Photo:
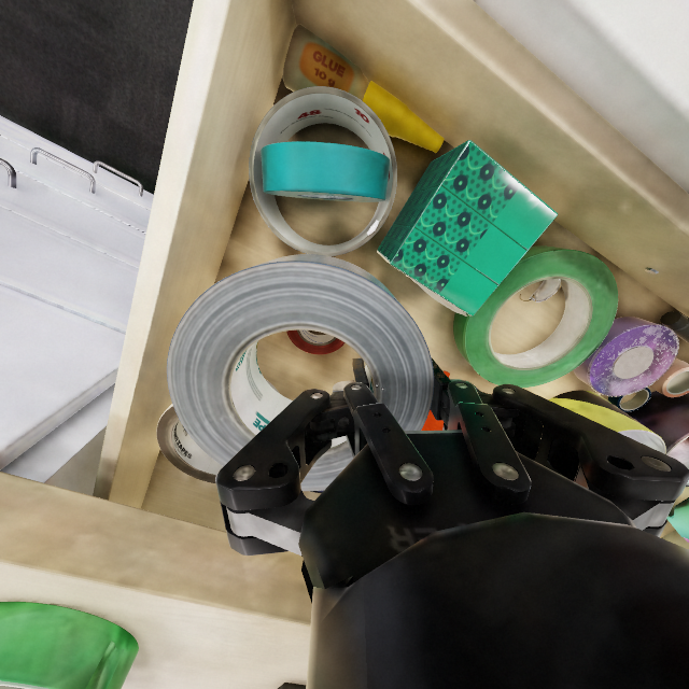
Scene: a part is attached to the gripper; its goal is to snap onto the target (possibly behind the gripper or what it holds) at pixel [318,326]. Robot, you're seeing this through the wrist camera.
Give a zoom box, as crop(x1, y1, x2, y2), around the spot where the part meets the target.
crop(140, 160, 420, 440)
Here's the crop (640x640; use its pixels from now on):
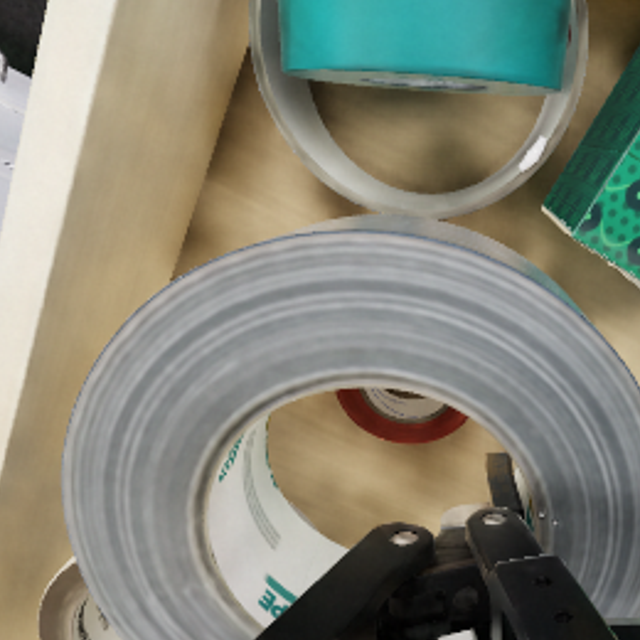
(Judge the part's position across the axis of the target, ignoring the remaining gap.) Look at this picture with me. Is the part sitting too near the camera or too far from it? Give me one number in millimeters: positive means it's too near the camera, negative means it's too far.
-8.6 mm
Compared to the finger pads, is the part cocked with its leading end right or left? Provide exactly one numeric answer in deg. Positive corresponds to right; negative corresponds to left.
0
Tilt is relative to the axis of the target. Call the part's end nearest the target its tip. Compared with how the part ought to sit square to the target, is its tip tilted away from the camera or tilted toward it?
Away from the camera
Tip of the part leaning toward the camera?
No
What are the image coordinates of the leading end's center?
(393, 453)
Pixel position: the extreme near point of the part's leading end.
(437, 218)
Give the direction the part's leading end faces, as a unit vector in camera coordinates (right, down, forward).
[-0.01, -0.38, 0.93]
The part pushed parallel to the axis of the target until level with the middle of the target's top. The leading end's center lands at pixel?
(403, 401)
